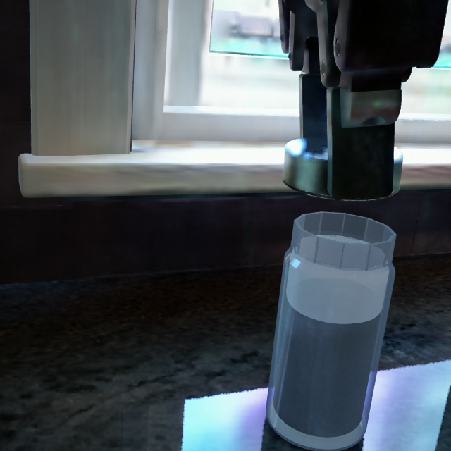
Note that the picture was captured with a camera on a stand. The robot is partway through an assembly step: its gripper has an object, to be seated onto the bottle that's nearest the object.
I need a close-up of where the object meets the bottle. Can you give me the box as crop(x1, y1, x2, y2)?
crop(170, 80, 410, 320)
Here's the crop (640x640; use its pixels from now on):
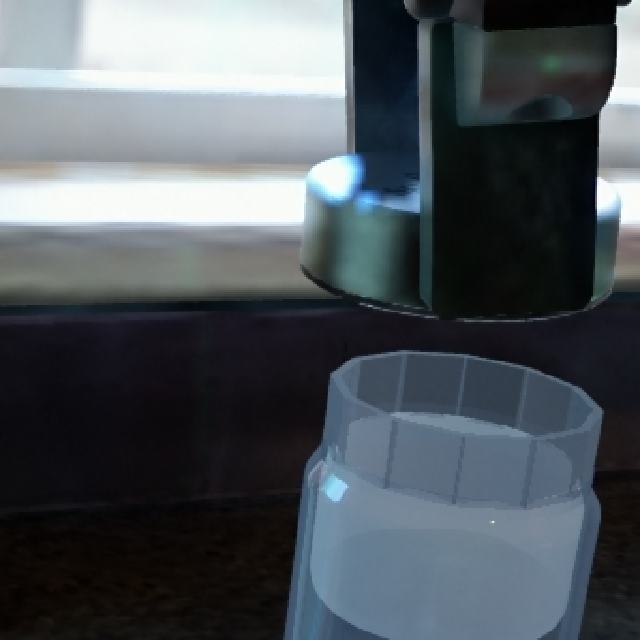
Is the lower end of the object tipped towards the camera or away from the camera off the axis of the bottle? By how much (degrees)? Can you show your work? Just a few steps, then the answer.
If it were straight, the object would be seen about 77° from end-on
It's seen about 74° from end-on
Its back end leans 77 - 74 = 3° towards the camera, so its lower end points away from the camera
Answer: away, 3 degrees
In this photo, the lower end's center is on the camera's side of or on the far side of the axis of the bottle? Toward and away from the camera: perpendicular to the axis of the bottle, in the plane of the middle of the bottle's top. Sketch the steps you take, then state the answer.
Lower end at [453, 275], bottle at [465, 392]
Gap along the axis ≈ 15.1 mm
Pushed straight on, it lands at [439, 373]
Its miss has a component of 14.8 px away from the camera
Scale that way ≈ 2.03 px/mm
Offset = 14.8 / 2.03 = 7.3 mm
Answer: far side
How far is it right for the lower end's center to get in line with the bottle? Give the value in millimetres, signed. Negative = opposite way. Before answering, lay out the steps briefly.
Lower end at [453, 275], bottle at [465, 392]
Gap along the axis ≈ 15.1 mm
Pushed straight on, it lands at [439, 373]
Its miss has a component of 29.0 px left
Scale that way ≈ 6.97 px/mm
Offset = 29.0 / 6.97 = 4.2 mm
Answer: 4.2
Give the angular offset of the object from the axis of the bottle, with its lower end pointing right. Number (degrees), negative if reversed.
3
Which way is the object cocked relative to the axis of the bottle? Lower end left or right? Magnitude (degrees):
right, 3 degrees
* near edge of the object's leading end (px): [445, 320]
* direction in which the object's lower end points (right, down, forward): [-0.03, 0.94, 0.35]
